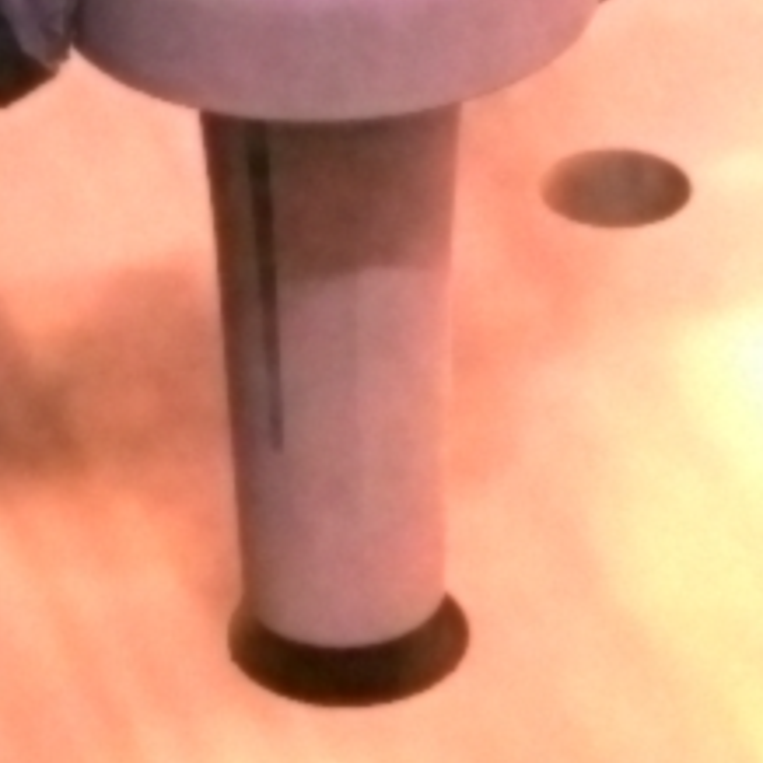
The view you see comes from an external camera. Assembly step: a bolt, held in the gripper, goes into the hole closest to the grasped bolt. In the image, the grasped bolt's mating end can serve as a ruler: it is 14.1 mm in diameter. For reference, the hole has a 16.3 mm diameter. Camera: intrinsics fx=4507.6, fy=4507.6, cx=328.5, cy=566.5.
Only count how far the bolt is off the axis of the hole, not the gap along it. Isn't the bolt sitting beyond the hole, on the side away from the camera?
Yes
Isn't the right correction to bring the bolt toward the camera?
Yes
